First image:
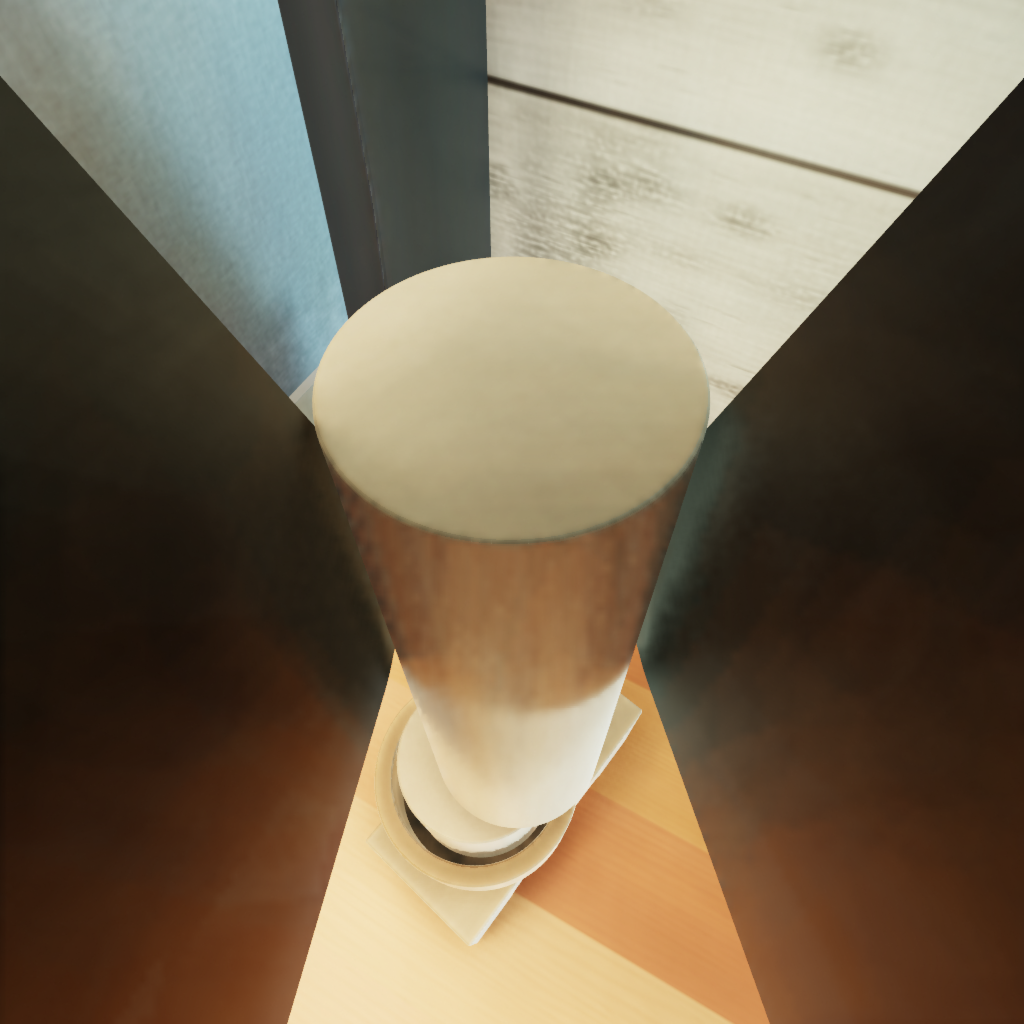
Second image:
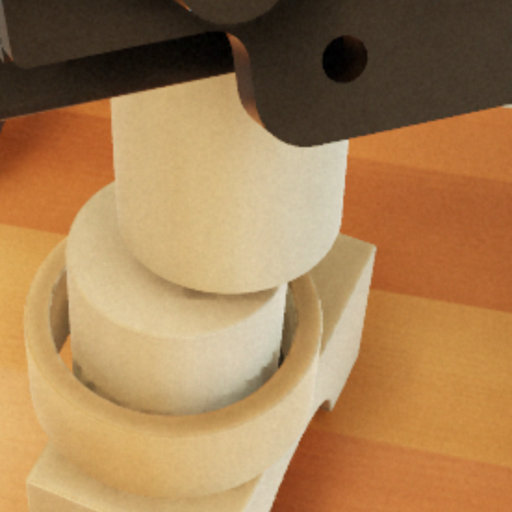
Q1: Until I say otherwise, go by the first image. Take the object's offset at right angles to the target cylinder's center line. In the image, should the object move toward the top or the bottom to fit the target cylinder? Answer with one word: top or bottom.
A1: bottom

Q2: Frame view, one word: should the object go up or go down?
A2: down

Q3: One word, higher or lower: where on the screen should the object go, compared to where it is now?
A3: lower

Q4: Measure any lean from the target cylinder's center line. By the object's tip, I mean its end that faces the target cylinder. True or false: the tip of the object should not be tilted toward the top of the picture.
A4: False

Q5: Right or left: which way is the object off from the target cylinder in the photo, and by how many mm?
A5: Right, 7.3 mm

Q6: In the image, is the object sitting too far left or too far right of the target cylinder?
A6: Right
